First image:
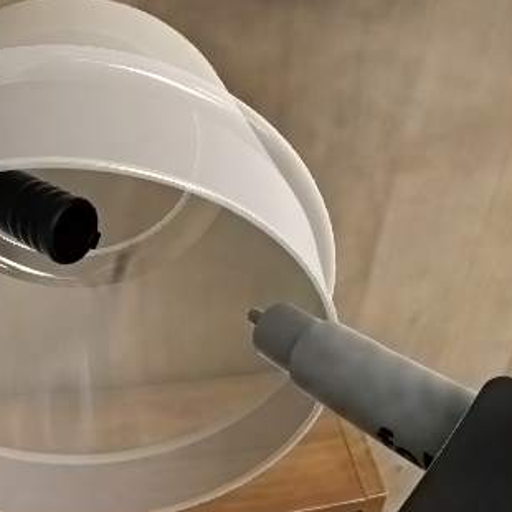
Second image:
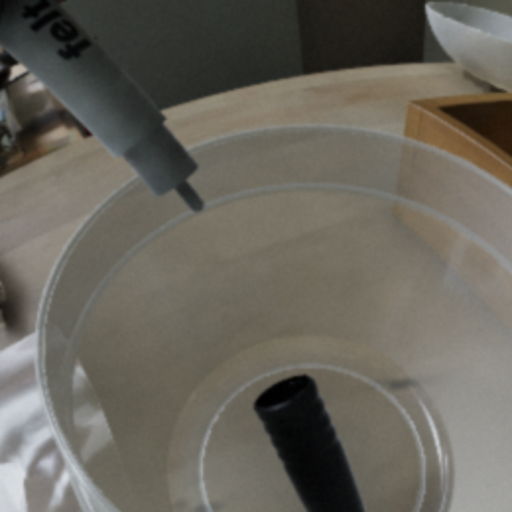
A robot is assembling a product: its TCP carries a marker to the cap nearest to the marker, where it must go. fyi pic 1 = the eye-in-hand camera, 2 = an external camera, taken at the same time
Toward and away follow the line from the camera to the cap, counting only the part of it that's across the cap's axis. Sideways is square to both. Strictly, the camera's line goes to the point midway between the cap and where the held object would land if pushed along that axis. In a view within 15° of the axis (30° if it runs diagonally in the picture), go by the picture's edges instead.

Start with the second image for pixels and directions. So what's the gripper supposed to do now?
Swing the marker's tail end 7.0° right and 21.9° farther from the camera, pivoting on its leading end. Shift the marker 2.8 mm left and 4.3 mm closer to the camera. Then push it straight in.
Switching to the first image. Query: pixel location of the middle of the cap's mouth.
[75, 233]
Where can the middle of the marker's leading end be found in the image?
[250, 313]
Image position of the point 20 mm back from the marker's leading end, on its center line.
[334, 365]
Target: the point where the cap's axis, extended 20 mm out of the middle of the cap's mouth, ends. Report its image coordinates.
[159, 273]
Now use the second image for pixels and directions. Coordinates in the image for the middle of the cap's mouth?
[282, 391]
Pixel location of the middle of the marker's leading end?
[201, 210]
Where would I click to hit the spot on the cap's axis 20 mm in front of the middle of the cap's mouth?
[230, 292]
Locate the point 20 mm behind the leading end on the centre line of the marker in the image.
[129, 124]
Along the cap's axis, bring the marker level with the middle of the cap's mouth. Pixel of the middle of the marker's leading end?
[292, 377]
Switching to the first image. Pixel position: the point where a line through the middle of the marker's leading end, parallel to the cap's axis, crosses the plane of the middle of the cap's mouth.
[92, 240]
